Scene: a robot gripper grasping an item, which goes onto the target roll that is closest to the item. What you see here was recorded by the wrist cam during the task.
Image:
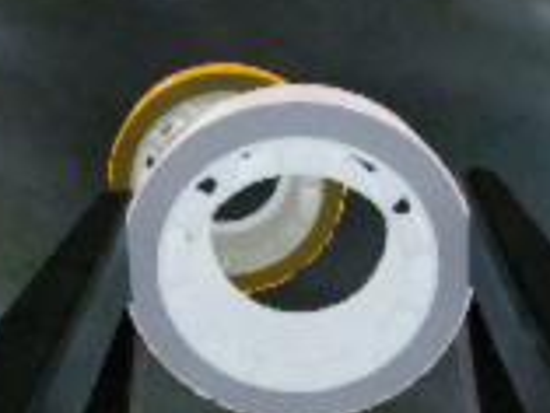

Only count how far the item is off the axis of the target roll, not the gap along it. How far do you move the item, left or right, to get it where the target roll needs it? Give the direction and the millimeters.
8.7 mm left

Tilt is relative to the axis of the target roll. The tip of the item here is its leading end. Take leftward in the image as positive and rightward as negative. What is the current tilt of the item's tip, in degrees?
-8.1°

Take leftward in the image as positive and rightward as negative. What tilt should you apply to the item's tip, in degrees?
8.1°
